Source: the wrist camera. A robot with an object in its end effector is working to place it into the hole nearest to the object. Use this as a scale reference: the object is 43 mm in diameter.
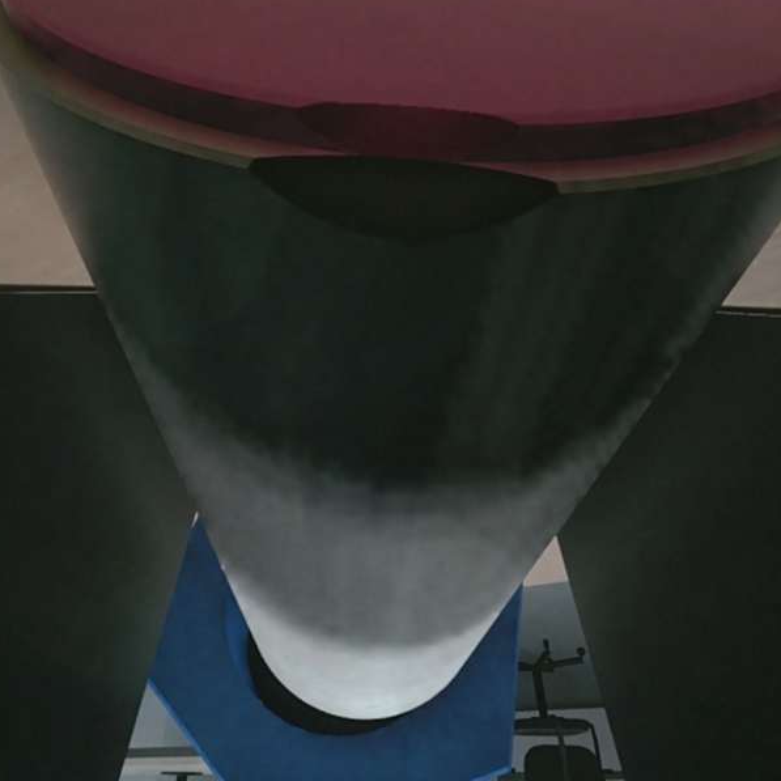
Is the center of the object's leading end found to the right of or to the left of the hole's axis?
right

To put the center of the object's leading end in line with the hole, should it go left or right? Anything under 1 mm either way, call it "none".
left

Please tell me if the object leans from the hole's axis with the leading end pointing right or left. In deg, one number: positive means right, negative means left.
0

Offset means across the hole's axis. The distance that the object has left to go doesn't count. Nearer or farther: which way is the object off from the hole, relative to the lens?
Farther

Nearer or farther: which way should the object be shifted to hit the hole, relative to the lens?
Nearer

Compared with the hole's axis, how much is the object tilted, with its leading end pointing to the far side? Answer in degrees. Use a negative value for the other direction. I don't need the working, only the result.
-2

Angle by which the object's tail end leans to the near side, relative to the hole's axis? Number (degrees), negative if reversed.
-2
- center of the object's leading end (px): (364,586)
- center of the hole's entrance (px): (342,598)
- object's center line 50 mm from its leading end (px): (377,447)
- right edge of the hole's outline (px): (457,601)
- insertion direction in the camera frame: [-0.03, 0.62, 0.79]
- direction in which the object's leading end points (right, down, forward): [-0.03, 0.64, 0.77]
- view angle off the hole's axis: 16°
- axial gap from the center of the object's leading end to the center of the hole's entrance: 2.6 mm
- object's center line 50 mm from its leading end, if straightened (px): (375,456)
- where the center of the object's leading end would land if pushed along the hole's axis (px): (364,590)
